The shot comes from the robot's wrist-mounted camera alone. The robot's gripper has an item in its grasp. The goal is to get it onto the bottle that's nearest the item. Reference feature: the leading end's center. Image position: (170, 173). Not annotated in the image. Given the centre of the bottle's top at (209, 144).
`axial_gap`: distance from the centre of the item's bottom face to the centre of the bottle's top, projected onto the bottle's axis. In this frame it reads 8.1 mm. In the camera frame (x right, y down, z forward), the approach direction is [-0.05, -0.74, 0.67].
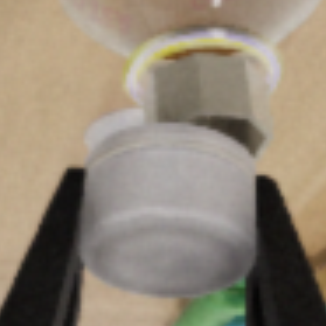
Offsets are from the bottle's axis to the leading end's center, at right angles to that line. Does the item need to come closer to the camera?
No.

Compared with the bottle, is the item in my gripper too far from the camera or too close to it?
It's too close to the camera.

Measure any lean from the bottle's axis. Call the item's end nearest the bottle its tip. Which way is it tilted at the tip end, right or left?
right

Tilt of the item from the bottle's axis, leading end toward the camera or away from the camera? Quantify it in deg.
away, 5°

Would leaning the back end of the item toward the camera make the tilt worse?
Yes

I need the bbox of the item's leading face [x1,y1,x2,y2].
[83, 122, 257, 217]

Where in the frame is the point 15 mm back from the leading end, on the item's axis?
(167, 256)

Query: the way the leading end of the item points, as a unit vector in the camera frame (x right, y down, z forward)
[0.03, -0.69, 0.72]

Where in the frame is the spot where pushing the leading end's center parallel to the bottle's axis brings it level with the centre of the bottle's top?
(167, 132)

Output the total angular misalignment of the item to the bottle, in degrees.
6°
